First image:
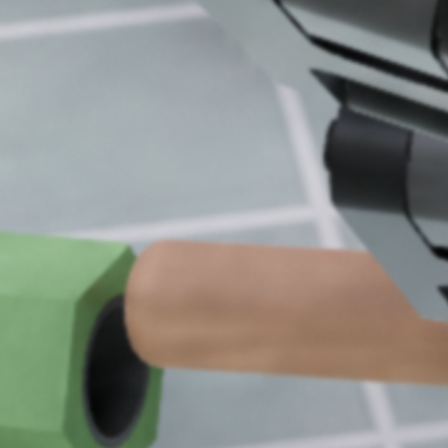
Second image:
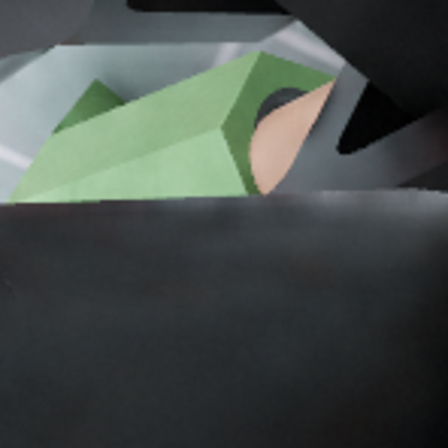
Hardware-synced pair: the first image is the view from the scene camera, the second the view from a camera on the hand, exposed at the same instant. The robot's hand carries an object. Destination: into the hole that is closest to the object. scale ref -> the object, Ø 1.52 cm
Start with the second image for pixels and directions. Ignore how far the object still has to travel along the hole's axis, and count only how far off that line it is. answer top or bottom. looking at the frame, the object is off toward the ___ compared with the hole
bottom
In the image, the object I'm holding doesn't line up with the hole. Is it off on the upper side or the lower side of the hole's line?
lower
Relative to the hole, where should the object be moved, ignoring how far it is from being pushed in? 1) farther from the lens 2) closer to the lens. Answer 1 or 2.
1
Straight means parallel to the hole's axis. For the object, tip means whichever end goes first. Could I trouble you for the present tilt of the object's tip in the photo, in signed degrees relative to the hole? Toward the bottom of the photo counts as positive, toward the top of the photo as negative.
+5.4°
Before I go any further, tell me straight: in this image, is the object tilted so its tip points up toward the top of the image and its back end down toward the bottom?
No
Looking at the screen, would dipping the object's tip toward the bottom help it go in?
No
